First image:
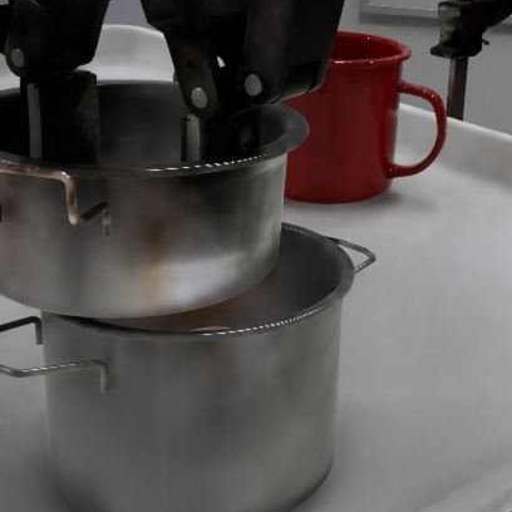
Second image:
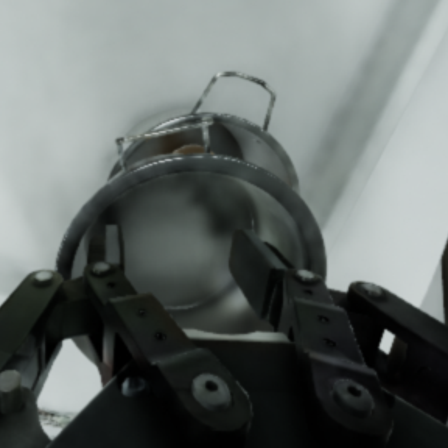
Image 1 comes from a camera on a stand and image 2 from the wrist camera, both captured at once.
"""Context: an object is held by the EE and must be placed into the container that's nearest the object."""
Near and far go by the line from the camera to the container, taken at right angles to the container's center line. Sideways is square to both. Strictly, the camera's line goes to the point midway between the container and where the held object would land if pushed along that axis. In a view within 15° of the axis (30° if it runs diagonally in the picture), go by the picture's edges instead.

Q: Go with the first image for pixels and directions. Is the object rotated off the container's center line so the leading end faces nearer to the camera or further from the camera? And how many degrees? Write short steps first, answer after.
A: If it were straight, the object would be seen about 68° from end-on
It's seen about 68° from end-on
Its rear end leans 68 - 68 = 0°
Answer: 0 deg
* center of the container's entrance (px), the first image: (197, 265)
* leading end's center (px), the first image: (133, 263)
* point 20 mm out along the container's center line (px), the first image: (196, 204)
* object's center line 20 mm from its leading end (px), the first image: (132, 200)
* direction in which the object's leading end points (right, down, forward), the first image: [-0.08, 0.95, 0.30]
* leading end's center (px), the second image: (170, 238)
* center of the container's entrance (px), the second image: (200, 214)
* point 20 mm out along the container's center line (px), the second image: (211, 230)
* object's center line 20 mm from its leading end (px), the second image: (177, 257)
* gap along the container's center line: 1.6 mm
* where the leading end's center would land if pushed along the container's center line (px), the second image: (169, 236)
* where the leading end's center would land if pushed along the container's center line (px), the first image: (133, 268)
